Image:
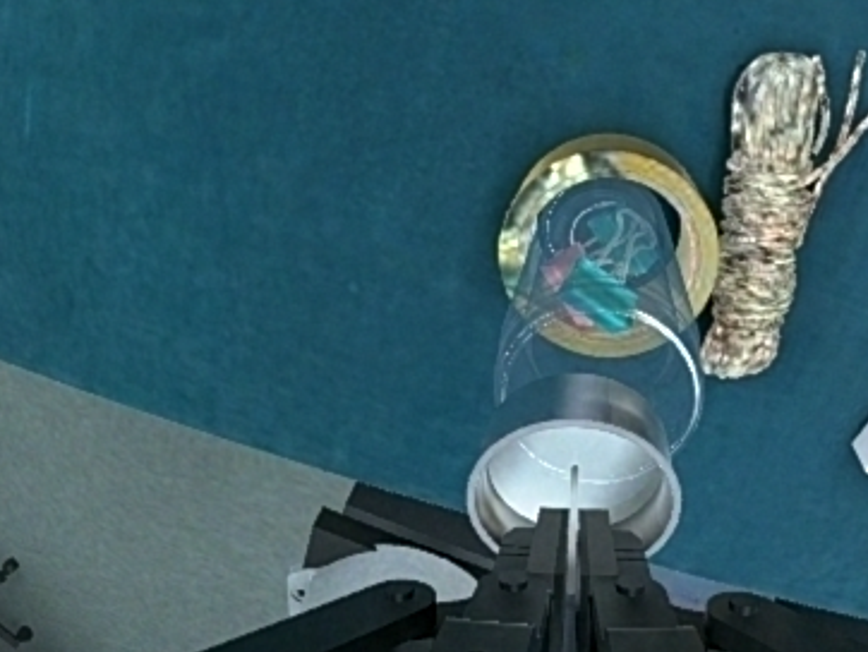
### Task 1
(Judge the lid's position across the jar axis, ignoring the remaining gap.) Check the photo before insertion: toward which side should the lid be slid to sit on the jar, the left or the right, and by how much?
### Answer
The right, 5.6 mm
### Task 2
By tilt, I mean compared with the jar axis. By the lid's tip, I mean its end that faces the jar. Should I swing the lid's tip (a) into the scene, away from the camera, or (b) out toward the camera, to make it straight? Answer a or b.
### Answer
a
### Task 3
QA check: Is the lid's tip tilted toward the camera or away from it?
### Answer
The tip is tilted 5° toward the camera.
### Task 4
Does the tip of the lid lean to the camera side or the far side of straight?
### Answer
It leans to the camera side, by 5°.
